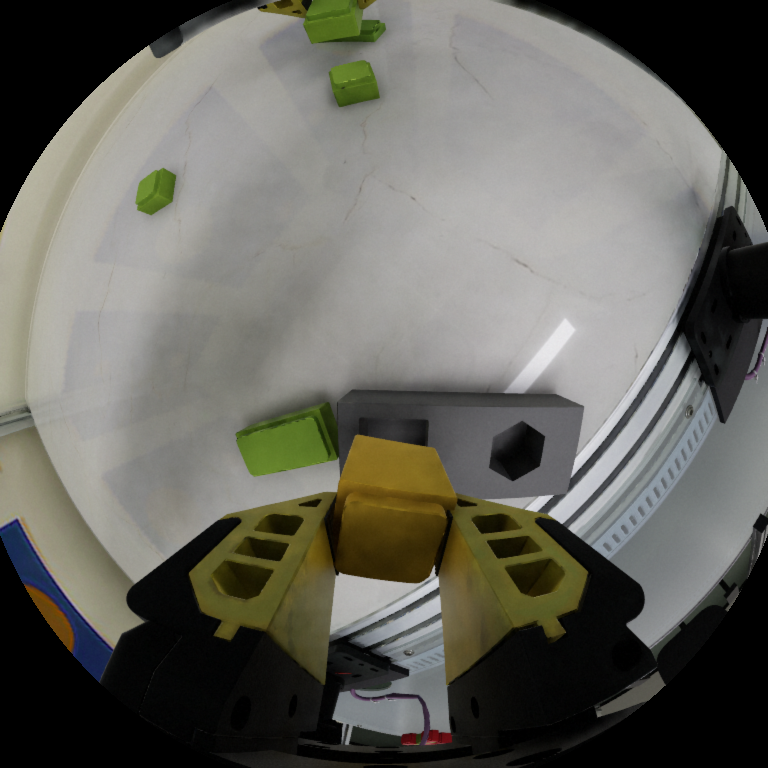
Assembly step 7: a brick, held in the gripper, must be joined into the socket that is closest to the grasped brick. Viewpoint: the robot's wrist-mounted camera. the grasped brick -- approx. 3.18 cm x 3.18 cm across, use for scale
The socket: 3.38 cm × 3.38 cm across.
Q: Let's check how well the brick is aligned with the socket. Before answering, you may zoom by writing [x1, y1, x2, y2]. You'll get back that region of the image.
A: [260, 390, 510, 640]
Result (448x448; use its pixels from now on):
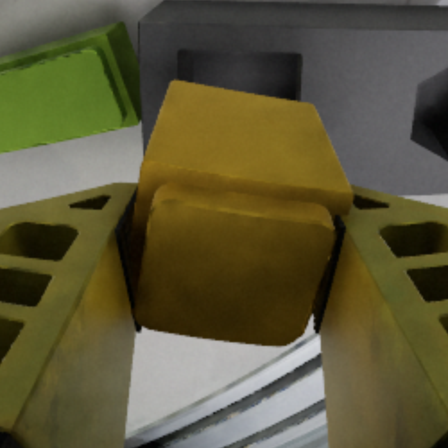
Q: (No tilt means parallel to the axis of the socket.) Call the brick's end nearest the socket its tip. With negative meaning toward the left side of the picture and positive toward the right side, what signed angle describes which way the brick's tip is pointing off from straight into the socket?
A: -5°
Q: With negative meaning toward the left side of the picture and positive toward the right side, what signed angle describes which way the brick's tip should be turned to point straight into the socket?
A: +5°
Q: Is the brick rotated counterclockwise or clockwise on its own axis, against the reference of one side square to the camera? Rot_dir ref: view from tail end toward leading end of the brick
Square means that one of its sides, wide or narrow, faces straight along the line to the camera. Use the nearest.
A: Clockwise
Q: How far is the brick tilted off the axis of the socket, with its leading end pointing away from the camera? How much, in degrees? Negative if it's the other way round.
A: +2
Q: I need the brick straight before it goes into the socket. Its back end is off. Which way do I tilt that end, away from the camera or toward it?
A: Away from the camera.
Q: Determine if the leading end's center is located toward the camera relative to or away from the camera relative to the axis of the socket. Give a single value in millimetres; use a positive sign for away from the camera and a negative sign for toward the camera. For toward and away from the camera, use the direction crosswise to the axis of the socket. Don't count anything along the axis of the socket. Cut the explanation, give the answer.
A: -1
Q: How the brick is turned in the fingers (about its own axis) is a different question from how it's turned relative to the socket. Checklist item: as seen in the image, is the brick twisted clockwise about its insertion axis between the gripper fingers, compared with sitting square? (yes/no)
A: Yes
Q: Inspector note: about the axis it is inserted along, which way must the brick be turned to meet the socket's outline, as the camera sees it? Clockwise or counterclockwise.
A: counterclockwise
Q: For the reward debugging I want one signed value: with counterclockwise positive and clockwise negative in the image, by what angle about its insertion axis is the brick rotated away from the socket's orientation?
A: -10°
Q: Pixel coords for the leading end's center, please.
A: (230,157)
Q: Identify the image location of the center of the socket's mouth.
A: (238,109)
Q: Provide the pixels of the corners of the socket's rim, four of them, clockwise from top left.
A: (177,48), (302,53), (296,165), (179,159)
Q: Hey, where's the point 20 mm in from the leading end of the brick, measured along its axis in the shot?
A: (230,203)
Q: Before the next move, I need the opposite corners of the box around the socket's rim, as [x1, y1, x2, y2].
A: [177, 48, 302, 165]
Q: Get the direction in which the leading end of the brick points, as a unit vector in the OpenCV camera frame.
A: [0.01, -0.13, 0.99]
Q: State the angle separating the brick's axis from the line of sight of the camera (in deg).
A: 27
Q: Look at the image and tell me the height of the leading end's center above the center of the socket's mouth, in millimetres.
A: 29
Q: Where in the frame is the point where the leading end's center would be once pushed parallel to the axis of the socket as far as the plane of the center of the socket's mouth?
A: (240,108)
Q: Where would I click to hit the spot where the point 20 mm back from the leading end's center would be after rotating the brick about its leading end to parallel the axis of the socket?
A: (220,205)
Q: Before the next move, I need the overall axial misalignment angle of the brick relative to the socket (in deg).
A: 6
